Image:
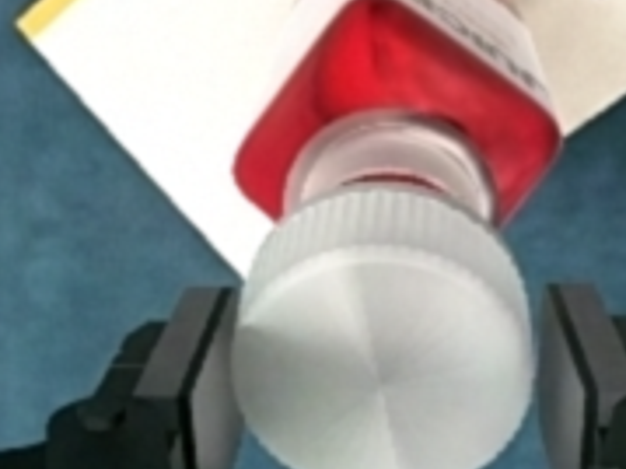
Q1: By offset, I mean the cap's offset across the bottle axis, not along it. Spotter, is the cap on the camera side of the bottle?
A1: Yes
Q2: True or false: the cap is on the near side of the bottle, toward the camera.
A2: True
